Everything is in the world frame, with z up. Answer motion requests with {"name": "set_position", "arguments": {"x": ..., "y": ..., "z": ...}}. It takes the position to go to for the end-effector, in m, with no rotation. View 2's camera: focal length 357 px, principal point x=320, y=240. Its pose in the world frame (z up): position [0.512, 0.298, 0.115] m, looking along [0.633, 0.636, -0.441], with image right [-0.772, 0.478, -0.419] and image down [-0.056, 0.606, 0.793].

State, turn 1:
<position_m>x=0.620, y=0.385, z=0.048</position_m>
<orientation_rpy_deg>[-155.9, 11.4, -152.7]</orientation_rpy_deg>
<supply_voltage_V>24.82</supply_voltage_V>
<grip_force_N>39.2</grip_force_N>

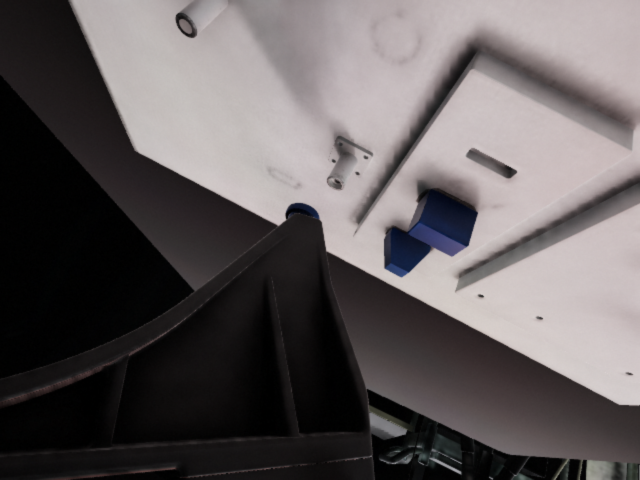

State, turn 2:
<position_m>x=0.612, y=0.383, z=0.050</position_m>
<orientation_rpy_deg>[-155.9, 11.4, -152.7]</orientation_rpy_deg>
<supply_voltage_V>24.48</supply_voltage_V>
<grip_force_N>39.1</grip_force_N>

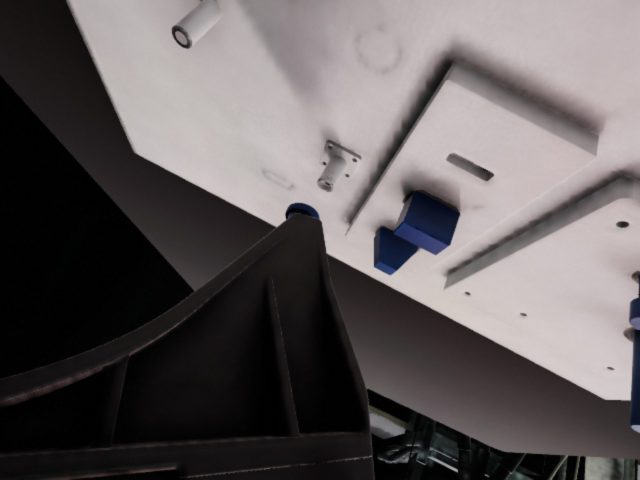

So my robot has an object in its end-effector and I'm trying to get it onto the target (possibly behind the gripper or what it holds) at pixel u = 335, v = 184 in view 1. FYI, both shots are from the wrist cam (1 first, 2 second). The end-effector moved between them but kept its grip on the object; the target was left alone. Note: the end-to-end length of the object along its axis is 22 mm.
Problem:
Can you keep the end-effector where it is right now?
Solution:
{"name": "set_position", "arguments": {"x": 0.612, "y": 0.383, "z": 0.050}}
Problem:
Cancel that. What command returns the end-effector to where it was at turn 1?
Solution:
{"name": "set_position", "arguments": {"x": 0.620, "y": 0.385, "z": 0.048}}
